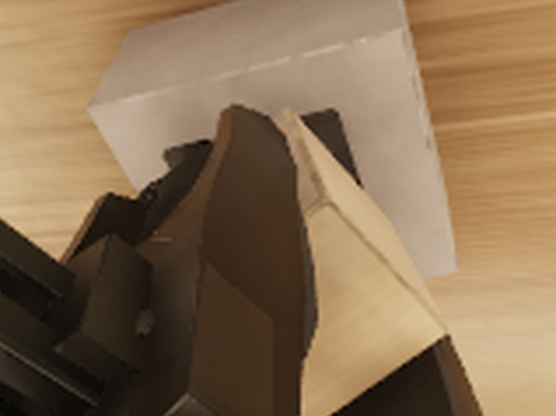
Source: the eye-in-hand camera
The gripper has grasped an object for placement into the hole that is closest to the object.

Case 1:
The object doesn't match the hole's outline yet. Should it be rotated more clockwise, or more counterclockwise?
It should be rotated more clockwise.
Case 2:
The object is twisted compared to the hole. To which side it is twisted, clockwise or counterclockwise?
Counterclockwise
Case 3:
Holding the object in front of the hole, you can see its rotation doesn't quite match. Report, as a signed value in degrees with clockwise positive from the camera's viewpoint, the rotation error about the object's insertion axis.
-20 degrees
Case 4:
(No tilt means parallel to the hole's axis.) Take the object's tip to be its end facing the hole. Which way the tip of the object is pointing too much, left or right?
It points too much to the left.
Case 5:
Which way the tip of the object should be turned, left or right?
It should be turned to the right.
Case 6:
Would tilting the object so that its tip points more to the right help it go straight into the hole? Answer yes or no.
yes
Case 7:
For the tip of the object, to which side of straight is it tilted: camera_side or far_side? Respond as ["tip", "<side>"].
["tip", "far_side"]
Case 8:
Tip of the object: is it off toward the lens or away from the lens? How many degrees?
Away from the lens, 12°
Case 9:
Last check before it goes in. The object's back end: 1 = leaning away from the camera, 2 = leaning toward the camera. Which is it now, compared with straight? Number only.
2
